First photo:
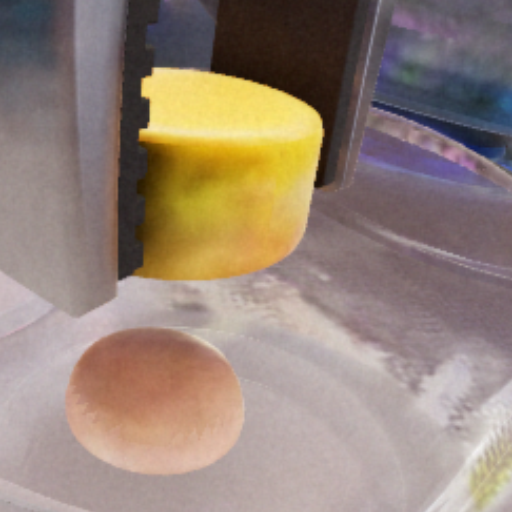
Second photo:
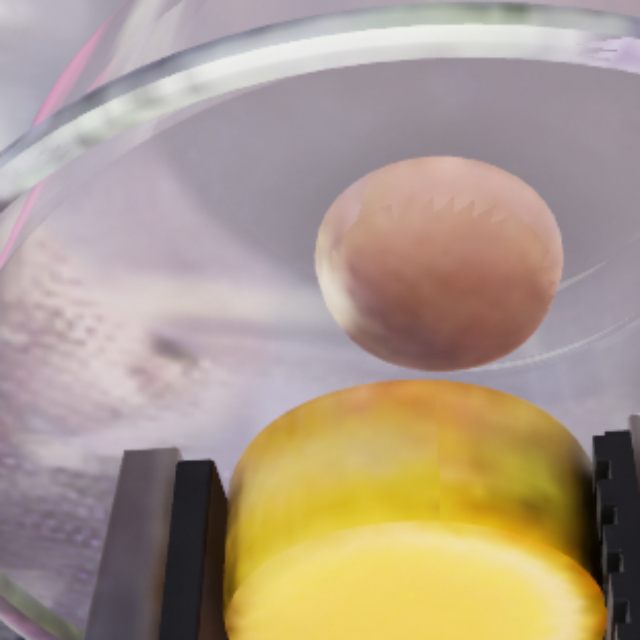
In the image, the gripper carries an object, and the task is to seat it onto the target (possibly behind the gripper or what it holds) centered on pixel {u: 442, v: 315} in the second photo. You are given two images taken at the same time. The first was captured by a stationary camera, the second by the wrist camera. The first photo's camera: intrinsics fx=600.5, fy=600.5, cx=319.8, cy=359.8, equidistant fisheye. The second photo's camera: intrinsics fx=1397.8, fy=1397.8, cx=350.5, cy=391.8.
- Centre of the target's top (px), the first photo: [155, 360]
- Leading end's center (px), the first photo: [171, 213]
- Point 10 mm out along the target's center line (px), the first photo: [159, 295]
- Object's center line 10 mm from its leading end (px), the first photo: [181, 132]
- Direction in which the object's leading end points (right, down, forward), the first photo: [-0.22, 0.78, 0.59]
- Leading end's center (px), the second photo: [411, 491]
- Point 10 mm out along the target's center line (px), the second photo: [443, 395]
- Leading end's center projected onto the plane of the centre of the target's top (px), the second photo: [411, 331]
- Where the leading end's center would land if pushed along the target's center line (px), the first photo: [161, 344]
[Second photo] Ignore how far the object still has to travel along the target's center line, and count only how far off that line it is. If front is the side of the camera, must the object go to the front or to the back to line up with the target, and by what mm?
To the front, 2.1 mm.
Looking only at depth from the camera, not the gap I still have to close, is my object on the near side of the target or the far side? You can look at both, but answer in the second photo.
It's on the far side.
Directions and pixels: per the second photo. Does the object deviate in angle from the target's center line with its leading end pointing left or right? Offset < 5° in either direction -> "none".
none
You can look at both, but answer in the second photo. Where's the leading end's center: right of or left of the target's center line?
Left
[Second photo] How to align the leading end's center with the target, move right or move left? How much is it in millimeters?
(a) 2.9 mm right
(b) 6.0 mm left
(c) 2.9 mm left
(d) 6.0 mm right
a
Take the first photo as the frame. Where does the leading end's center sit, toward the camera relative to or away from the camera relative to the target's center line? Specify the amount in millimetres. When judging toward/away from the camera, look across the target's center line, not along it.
3.6 mm away
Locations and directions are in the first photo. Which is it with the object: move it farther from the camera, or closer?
Move it closer to the camera, 3.6 mm.
